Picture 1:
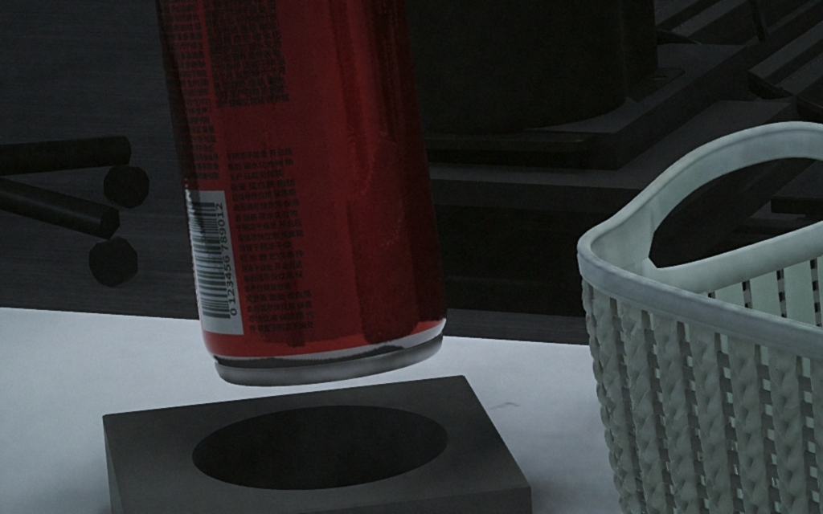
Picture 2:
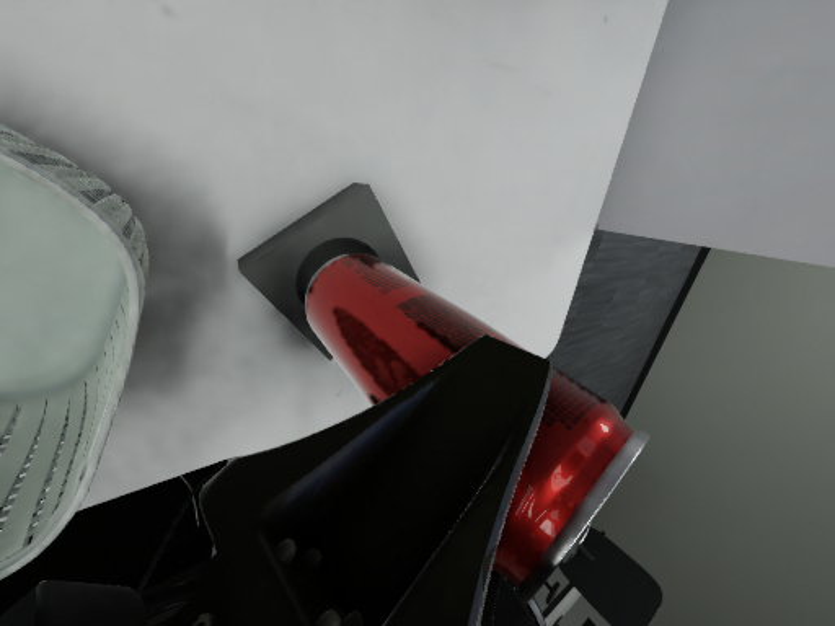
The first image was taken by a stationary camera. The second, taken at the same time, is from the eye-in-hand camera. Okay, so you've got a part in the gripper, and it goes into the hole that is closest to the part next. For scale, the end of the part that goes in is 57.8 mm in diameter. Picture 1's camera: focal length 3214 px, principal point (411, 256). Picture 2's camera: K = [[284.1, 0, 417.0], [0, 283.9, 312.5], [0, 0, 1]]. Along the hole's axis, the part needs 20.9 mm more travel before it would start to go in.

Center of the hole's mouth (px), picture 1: (320, 446)
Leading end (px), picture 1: (330, 363)
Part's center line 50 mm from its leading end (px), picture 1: (303, 152)
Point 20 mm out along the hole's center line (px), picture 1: (314, 365)
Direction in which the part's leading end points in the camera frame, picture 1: [0.12, 0.98, 0.14]
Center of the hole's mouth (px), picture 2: (344, 283)
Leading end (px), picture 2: (348, 294)
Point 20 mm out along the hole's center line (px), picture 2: (354, 293)
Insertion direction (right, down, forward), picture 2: [-0.52, -0.39, 0.76]
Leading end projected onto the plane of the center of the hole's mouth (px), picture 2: (337, 284)
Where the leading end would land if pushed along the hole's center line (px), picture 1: (336, 447)
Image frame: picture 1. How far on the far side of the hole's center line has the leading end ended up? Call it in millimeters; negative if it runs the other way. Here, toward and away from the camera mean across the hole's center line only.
-2
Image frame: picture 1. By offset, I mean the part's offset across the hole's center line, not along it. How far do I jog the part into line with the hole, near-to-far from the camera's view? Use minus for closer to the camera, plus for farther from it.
+2 mm
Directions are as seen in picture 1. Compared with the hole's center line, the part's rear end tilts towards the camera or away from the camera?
Away
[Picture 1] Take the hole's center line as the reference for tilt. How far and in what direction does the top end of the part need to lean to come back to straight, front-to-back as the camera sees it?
7.5° toward the camera
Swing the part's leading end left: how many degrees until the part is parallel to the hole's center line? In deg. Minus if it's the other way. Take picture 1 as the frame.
3.1
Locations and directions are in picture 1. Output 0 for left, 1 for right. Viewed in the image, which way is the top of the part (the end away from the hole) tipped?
0
